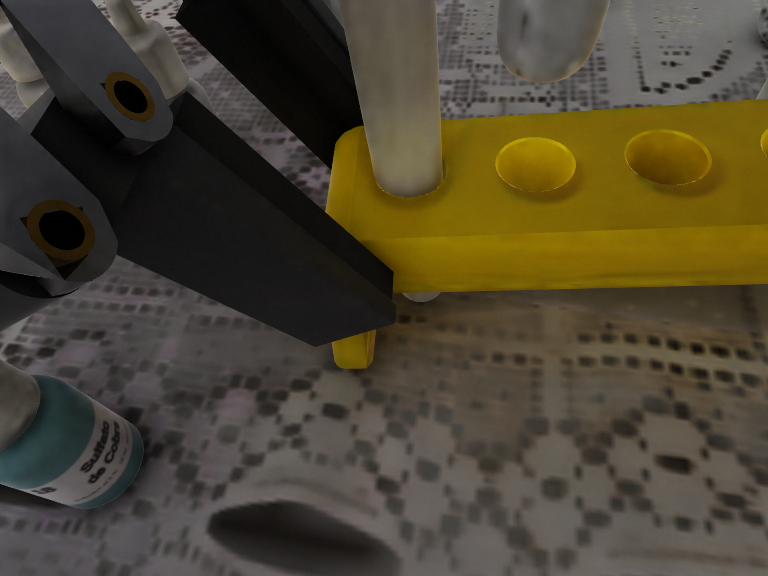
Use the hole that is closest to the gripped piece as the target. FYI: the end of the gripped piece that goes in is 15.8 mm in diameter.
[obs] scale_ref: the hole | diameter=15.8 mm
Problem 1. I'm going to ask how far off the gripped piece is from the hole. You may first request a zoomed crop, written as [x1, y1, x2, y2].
[310, 0, 690, 380]
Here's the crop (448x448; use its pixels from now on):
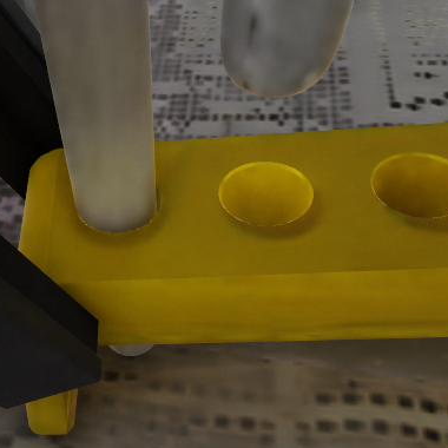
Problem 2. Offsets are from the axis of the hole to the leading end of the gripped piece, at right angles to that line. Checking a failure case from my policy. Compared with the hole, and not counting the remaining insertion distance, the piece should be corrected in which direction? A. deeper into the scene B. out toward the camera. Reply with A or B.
A
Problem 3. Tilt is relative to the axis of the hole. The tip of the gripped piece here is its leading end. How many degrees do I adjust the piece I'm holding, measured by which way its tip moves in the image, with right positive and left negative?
3.1°
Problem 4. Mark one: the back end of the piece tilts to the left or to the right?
right
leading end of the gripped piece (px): (271, 75)
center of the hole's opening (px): (265, 192)
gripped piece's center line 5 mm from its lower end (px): (278, 42)
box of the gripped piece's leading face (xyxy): [224, 48, 318, 105]
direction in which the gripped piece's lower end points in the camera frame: [0.07, 0.54, 0.84]
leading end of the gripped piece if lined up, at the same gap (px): (288, 50)
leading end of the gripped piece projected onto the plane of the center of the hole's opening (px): (250, 215)
